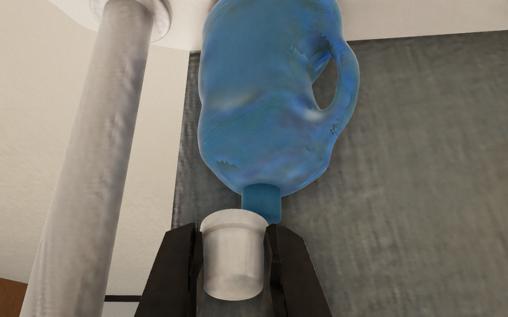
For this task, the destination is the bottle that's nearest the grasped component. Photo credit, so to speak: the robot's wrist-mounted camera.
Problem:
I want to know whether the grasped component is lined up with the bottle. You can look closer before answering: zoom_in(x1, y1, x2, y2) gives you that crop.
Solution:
zoom_in(150, 137, 330, 317)
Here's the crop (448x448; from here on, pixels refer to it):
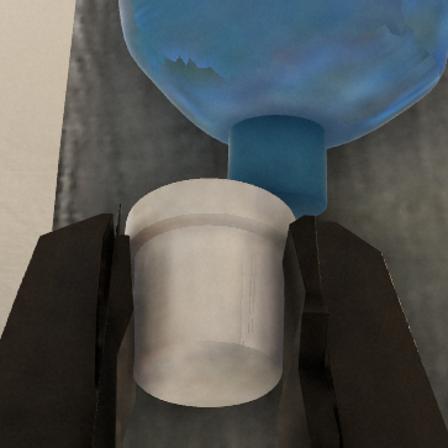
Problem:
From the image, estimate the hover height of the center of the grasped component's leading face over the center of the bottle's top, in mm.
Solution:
3.7 mm
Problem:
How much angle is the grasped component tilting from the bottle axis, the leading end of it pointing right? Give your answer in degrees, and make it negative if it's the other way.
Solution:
-1
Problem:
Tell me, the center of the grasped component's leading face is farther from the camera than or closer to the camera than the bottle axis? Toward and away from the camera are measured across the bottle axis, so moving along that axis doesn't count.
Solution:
Closer
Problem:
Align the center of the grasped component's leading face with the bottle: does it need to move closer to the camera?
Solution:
No
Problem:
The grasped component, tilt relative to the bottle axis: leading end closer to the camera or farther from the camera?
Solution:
Farther
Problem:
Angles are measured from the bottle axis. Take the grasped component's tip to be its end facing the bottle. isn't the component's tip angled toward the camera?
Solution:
no
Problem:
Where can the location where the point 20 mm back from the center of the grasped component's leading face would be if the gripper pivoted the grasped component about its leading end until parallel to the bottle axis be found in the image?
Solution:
(206, 366)
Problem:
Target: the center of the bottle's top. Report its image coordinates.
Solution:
(276, 208)
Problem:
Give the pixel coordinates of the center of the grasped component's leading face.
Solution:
(211, 226)
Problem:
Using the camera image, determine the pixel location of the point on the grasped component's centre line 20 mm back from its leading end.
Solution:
(207, 353)
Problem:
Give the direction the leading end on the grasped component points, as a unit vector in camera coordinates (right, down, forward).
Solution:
[-0.01, -0.72, 0.69]
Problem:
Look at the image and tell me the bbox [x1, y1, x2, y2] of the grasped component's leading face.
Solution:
[126, 176, 296, 270]
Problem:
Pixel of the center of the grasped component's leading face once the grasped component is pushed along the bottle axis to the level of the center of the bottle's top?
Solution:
(212, 202)
